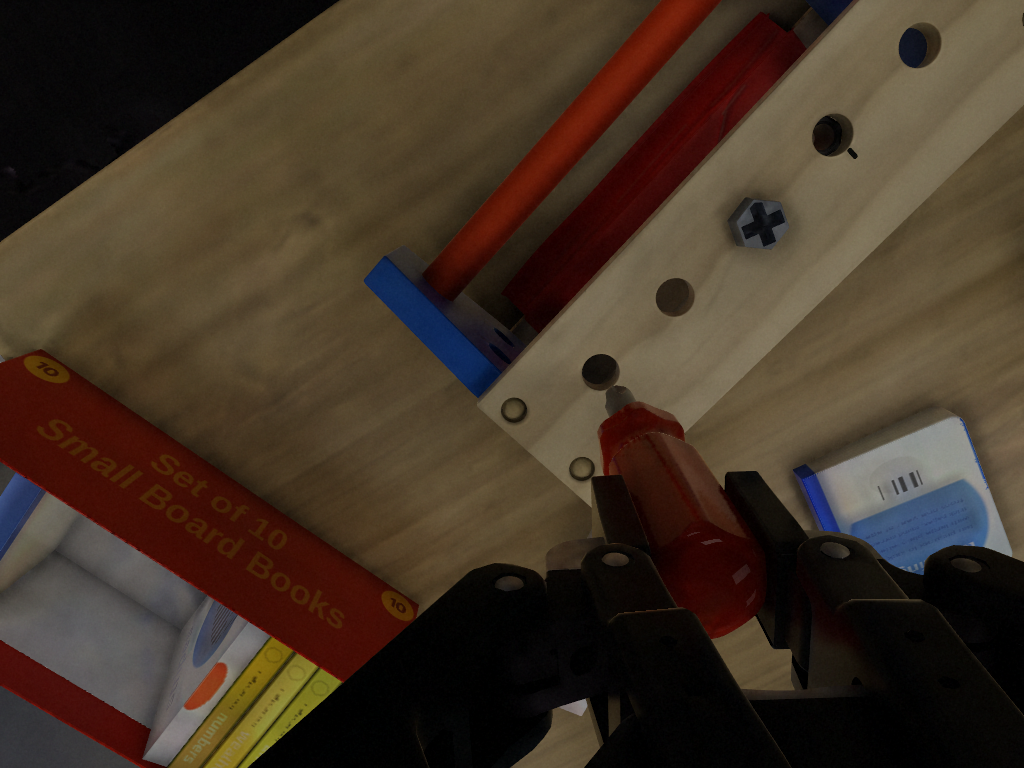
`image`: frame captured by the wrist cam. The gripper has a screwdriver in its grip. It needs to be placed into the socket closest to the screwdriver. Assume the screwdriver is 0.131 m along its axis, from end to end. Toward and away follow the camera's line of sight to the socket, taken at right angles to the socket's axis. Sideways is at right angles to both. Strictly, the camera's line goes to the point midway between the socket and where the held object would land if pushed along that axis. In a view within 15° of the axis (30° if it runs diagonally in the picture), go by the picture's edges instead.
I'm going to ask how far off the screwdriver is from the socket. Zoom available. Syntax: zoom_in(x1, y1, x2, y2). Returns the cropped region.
zoom_in(550, 330, 650, 430)
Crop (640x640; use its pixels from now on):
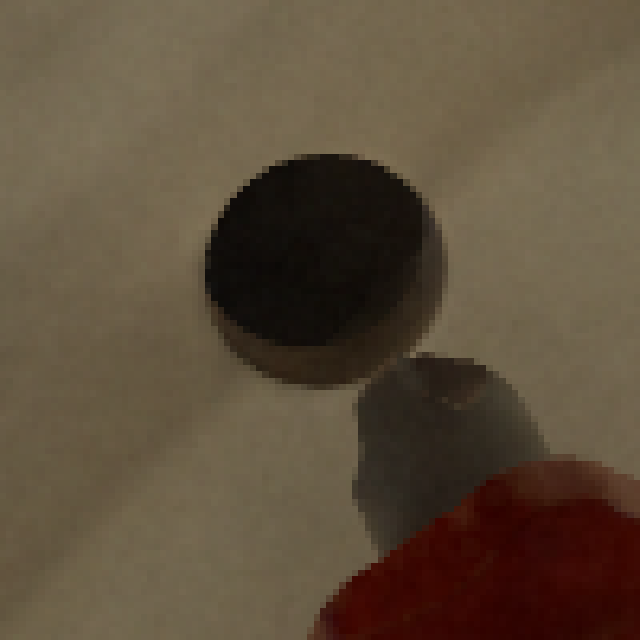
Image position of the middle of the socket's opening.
x=325, y=271
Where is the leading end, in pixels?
x=409, y=387
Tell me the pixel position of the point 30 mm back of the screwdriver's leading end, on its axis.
x=490, y=558
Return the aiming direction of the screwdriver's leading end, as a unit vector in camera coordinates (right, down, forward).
[0.00, -0.28, 0.96]
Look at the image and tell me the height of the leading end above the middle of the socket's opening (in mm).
28 mm
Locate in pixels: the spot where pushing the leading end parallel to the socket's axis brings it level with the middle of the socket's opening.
x=351, y=265
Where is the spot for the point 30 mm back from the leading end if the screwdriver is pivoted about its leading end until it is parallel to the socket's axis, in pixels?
x=487, y=551
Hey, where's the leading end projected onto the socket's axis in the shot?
x=380, y=394
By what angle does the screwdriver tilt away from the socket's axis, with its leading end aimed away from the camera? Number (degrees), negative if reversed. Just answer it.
-1
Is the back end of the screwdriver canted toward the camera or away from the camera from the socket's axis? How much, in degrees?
Away, 1 degree
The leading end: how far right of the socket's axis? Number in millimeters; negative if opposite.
2
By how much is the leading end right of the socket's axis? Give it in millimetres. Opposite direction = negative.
2
